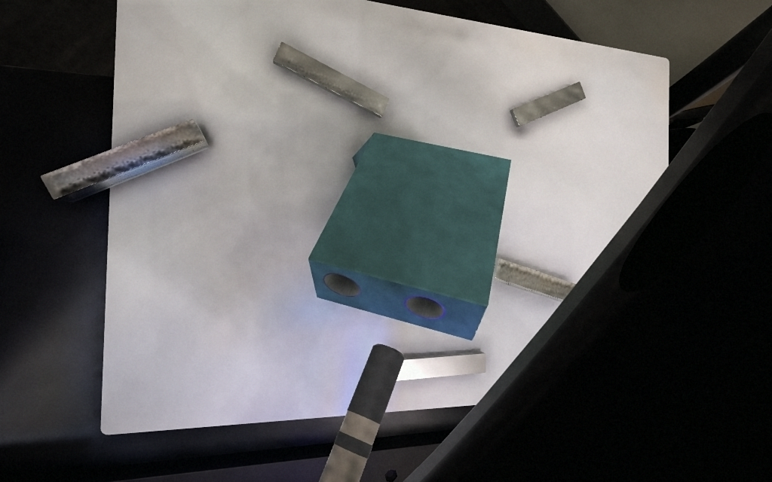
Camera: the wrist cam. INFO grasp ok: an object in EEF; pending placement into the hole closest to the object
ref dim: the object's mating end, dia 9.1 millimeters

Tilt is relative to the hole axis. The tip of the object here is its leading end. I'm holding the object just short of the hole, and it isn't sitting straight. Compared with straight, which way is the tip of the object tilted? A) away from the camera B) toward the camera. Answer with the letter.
B
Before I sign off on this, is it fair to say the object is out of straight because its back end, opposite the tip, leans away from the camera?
Yes
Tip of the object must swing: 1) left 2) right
1
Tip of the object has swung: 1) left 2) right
2
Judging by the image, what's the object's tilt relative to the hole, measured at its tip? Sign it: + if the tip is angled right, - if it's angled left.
4°
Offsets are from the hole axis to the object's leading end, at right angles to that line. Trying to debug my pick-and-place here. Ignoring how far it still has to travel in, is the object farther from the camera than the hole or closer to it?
Farther
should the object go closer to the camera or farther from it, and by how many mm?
closer to the camera, 1.8 mm
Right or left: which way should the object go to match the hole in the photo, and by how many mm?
Right, 6.1 mm
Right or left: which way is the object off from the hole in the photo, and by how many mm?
Left, 6.1 mm
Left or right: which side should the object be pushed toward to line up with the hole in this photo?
right
